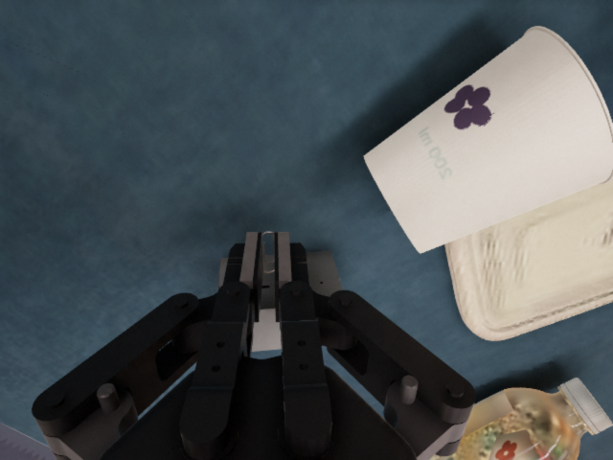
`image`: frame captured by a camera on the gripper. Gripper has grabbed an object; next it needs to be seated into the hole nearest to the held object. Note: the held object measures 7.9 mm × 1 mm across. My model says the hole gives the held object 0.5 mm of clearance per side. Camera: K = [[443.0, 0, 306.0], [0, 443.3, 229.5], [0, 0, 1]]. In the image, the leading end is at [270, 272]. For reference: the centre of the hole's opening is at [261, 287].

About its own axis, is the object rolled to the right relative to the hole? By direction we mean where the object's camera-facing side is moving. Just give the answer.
yes
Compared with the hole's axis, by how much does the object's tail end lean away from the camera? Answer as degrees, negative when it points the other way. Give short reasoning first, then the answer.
If it were straight, the object would be seen about 51° from end-on
It's seen about 40° from end-on
Its tail end leans 51 - 40 = 11° nearer to the camera, so its leading end points further from the camera
Final answer: -11
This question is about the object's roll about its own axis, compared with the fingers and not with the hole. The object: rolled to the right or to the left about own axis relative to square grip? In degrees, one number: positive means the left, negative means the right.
-16
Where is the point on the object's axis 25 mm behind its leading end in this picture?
[268, 237]
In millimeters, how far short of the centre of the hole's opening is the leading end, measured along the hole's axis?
9.7 mm
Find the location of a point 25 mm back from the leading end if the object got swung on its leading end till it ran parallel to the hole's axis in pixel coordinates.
[268, 230]
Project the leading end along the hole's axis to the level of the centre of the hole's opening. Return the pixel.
[271, 287]
